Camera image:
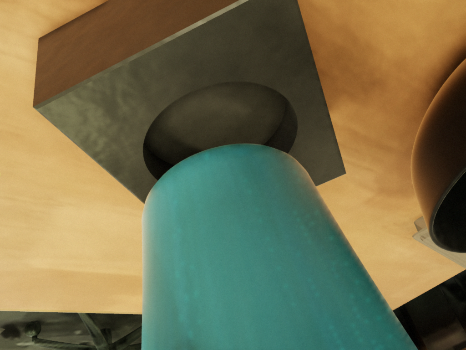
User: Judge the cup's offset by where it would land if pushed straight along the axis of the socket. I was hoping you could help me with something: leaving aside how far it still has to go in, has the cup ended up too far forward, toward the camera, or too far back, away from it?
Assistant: forward
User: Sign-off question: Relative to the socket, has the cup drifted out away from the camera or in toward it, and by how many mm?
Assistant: In toward the camera, 4.1 mm
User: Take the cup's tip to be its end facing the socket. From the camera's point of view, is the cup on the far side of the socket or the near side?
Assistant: The near side
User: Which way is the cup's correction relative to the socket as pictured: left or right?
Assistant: Right
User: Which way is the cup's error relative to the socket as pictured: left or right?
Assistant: Left
